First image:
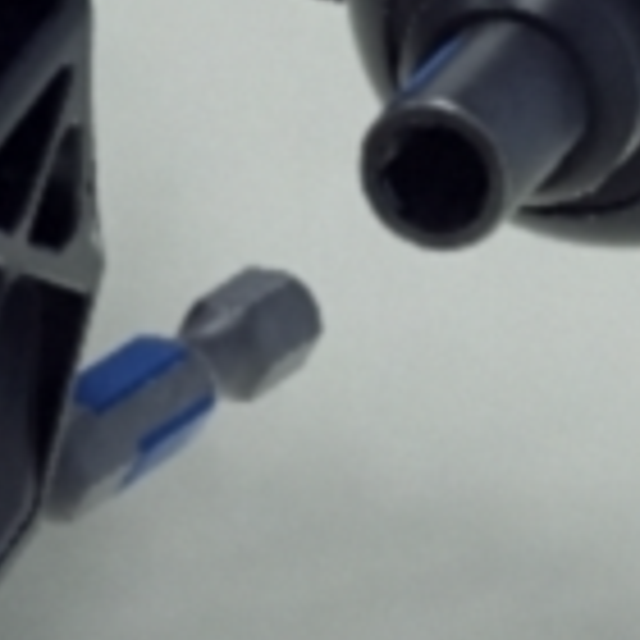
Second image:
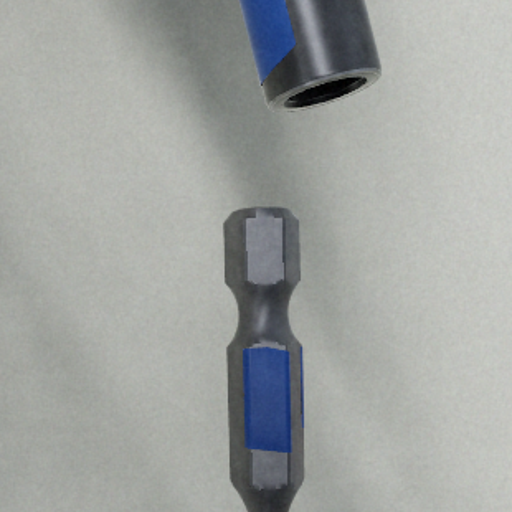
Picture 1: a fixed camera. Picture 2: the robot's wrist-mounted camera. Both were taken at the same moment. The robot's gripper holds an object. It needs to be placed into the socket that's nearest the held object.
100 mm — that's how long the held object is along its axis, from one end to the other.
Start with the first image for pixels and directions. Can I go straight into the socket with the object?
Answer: Not yet. Tilt the object's back end 13° right, pivoting on its leading end. Shift the object 7 mm right and 7 mm toward the top of the picture. Then slide it straight in.
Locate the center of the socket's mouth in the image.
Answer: (433,178)
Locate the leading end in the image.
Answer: (284,310)
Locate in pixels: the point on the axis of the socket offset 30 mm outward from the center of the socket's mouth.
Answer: (261,362)
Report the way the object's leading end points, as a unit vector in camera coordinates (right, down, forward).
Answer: [0.48, -0.36, 0.80]
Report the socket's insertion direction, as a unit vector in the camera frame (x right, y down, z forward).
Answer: [0.28, -0.37, 0.89]
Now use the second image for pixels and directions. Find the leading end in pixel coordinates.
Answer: (260,209)
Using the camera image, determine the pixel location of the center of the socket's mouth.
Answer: (325,92)
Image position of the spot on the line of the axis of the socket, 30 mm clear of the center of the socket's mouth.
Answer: (409,426)
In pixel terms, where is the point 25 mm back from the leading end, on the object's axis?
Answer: (267,475)
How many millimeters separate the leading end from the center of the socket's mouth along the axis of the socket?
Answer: 8 mm
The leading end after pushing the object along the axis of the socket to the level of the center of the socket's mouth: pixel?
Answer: (240,131)
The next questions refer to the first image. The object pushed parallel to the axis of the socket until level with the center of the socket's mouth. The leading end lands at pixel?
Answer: (327,266)
